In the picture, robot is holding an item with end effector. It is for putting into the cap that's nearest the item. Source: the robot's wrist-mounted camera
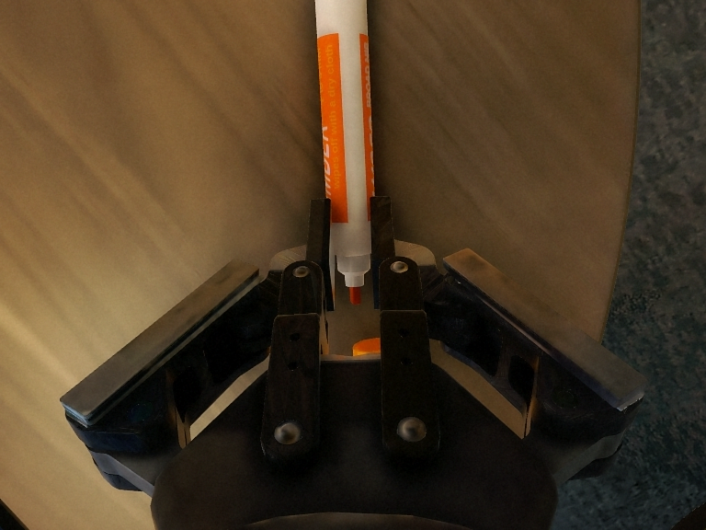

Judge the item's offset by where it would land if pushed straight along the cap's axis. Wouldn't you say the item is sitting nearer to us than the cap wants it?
No
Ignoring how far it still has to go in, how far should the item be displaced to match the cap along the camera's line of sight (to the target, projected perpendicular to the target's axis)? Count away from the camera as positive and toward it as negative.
-2 mm
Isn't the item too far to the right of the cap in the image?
No
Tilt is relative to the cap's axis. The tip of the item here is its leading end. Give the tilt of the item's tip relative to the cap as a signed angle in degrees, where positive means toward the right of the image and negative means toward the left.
-5°
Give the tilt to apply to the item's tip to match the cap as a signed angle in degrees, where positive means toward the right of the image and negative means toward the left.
+5°
